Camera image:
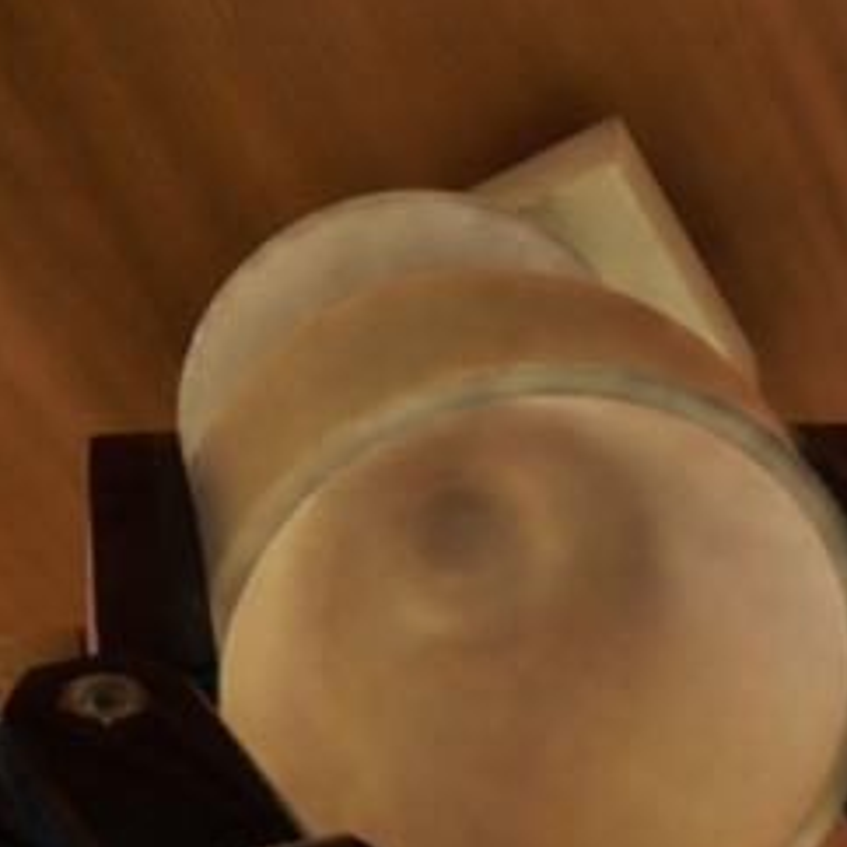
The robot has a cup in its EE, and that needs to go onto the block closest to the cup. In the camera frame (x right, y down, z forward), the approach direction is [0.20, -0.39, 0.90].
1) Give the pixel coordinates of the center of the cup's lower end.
(405, 409)

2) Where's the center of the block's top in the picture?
(549, 360)

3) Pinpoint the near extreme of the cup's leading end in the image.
(429, 186)

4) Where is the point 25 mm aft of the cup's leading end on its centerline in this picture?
(453, 513)

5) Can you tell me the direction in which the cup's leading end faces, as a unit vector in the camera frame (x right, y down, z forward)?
[-0.03, -0.31, 0.95]

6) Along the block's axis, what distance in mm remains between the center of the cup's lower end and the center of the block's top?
10.3 mm

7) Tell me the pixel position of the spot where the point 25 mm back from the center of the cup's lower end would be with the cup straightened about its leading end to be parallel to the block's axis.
(378, 536)

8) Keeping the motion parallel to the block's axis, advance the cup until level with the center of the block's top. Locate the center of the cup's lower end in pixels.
(415, 364)

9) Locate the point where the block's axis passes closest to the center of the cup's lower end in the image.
(545, 405)

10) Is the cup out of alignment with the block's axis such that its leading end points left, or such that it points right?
left

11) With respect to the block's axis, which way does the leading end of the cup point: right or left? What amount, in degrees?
13° left

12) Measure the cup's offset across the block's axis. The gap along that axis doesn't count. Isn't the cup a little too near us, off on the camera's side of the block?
No

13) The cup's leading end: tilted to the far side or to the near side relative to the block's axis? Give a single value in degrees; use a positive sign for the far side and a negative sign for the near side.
6
